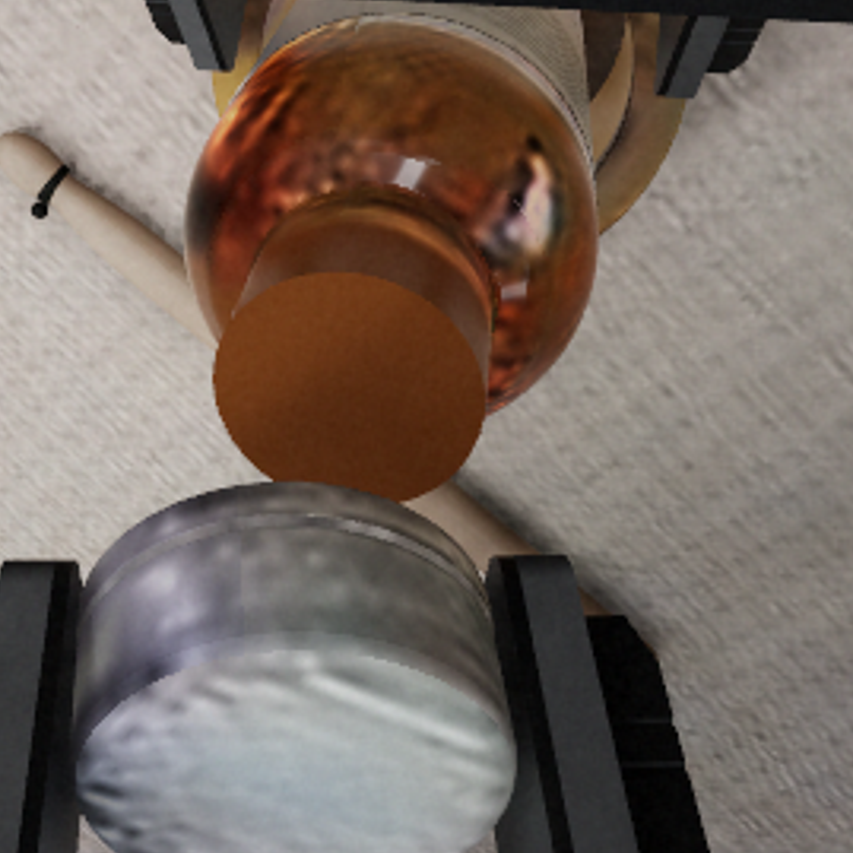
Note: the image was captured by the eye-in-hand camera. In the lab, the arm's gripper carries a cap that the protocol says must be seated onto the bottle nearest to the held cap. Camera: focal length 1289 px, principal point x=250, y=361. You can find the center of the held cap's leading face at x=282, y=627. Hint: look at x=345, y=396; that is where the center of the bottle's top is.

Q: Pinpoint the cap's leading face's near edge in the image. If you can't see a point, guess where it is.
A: x=334, y=482
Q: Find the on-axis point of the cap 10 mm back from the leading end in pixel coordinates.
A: x=285, y=711
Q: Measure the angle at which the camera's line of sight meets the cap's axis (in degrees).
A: 50.2°
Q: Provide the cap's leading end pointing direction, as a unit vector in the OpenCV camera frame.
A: [-0.01, -0.62, 0.78]
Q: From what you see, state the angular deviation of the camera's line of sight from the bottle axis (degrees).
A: 32.9°
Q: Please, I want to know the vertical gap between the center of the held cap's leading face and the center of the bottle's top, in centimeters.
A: 3.87 cm
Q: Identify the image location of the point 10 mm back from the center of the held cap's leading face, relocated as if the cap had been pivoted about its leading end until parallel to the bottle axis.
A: x=260, y=699
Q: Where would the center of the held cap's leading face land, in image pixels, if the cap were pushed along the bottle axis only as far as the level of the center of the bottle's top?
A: x=346, y=420
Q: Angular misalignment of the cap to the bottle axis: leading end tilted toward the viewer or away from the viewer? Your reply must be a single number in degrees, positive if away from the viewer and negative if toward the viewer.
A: -5.1
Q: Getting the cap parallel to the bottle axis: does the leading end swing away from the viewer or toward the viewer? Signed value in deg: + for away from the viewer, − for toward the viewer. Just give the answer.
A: 5.1
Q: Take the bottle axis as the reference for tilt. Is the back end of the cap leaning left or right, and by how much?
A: Right, 14.7°
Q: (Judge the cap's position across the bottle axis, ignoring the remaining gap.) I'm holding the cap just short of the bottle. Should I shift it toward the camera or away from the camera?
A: I should shift it toward the camera.
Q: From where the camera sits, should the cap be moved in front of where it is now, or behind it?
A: in front
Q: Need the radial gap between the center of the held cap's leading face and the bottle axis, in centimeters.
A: 0.35 cm
